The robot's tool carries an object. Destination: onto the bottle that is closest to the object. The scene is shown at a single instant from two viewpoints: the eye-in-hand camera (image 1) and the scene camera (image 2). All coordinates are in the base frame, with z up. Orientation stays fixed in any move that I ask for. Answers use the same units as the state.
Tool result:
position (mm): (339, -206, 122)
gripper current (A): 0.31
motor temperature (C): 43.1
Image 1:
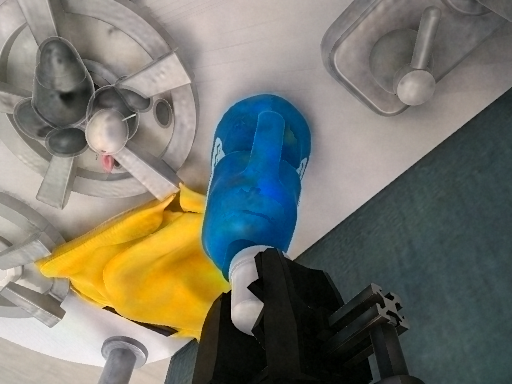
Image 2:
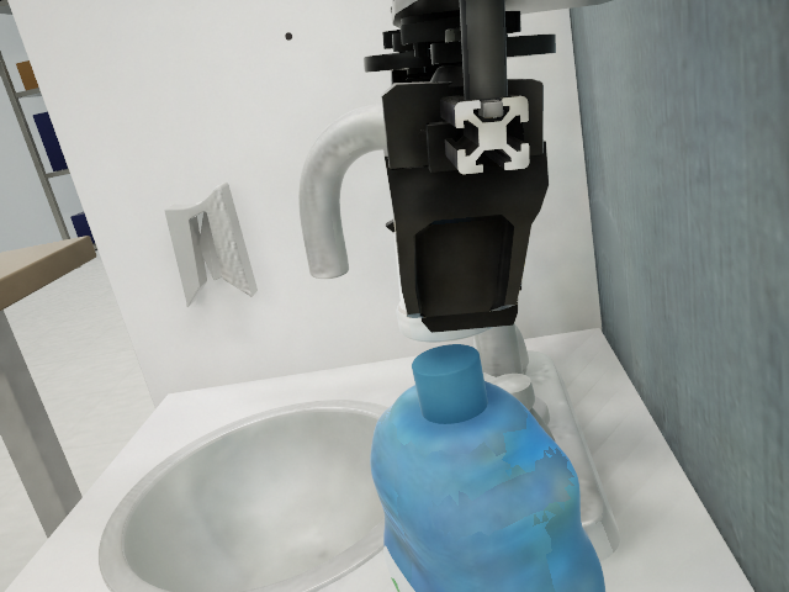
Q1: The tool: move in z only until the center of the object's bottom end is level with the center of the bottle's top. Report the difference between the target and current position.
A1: (0, 0, -4)

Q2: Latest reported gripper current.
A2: 0.31 A

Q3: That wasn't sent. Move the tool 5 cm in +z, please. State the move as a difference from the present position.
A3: (0, 0, 50)
